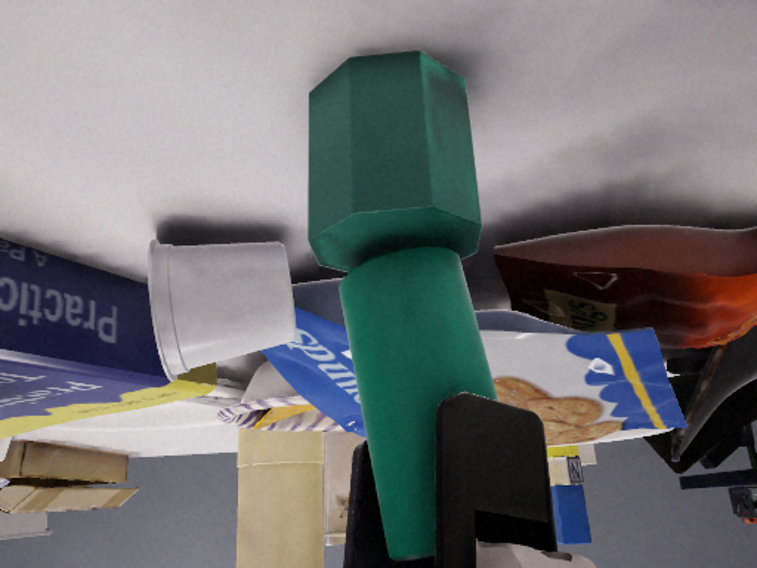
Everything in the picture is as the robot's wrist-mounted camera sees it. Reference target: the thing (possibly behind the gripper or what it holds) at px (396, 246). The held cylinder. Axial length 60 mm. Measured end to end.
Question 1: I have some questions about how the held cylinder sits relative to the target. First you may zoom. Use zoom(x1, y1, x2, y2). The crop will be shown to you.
zoom(220, 160, 560, 500)
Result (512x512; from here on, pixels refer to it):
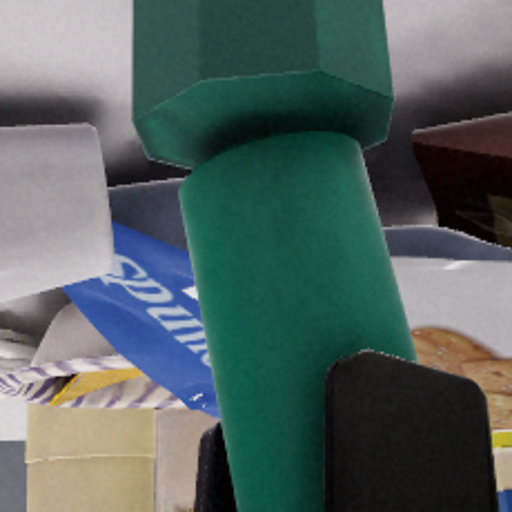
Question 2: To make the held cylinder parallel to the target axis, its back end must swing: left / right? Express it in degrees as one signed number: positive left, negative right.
11
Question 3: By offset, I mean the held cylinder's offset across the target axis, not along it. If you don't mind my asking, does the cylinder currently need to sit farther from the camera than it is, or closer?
closer
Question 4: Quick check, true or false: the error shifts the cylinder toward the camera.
False
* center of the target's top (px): (264, 130)
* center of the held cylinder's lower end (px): (268, 169)
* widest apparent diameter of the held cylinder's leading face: 187 px
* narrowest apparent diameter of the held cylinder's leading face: 67 px
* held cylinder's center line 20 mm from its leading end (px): (301, 289)
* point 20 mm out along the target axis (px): (273, 258)
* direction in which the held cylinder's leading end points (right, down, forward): [-0.23, -0.91, 0.34]
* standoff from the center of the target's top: 3.3 mm
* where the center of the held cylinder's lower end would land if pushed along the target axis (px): (267, 150)
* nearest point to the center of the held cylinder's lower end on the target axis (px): (266, 150)
